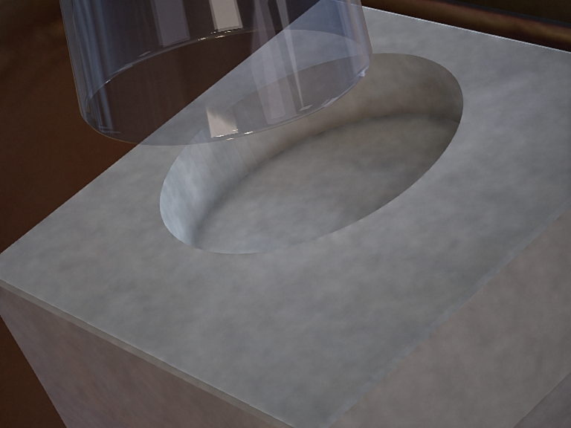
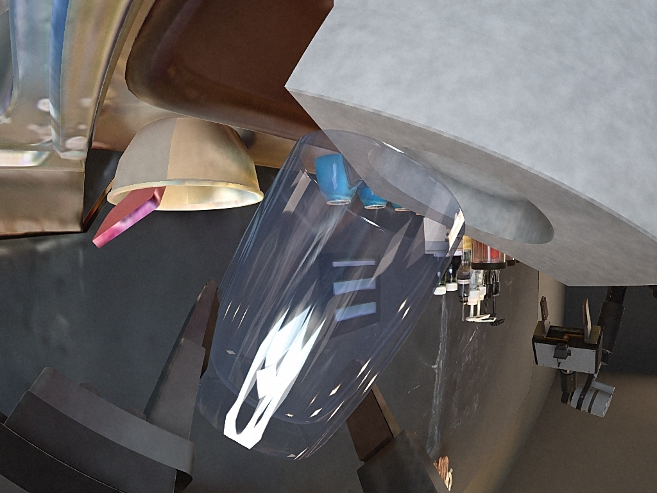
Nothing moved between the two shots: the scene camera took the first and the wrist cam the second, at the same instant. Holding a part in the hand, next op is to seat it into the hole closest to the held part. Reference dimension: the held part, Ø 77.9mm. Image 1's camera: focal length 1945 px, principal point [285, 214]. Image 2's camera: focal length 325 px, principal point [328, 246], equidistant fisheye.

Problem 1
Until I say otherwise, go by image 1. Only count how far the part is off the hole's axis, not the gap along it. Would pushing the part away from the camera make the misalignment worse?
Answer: Yes
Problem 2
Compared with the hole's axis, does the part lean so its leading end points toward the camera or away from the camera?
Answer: Toward
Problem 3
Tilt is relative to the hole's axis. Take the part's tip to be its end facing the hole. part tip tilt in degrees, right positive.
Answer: -13
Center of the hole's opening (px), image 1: [308, 148]
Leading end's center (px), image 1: [227, 84]
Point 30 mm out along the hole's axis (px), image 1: [264, 51]
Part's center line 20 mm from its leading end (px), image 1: [212, 13]
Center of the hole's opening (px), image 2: [459, 200]
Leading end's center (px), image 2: [377, 192]
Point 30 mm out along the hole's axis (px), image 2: [429, 267]
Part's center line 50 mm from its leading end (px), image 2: [317, 300]
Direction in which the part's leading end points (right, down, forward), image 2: [0.49, -0.85, 0.19]
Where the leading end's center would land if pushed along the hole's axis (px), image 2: [388, 169]
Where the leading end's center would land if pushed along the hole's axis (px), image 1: [243, 118]
